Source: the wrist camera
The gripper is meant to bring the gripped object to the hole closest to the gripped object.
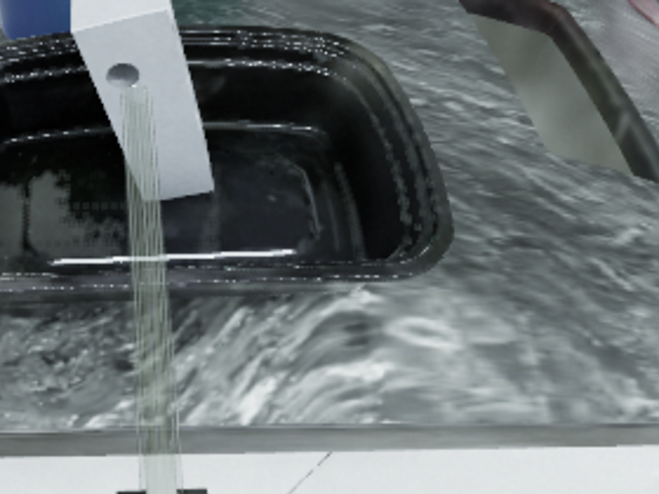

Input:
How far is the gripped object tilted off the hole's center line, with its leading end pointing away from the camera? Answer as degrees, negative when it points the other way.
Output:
+1.2
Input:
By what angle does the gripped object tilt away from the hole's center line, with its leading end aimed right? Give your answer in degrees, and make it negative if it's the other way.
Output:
+0.7
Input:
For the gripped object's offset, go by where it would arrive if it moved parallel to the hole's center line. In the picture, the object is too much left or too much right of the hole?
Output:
Too much right
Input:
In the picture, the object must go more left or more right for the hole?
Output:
More left
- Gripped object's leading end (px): [135, 93]
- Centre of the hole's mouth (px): [122, 76]
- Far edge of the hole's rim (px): [124, 88]
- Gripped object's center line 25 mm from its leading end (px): [139, 138]
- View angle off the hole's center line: 37.8°
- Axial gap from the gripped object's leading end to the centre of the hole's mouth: 0.014 m
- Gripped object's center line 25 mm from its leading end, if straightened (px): [140, 139]
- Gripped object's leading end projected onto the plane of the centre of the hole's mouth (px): [133, 71]
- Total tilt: 1.4°
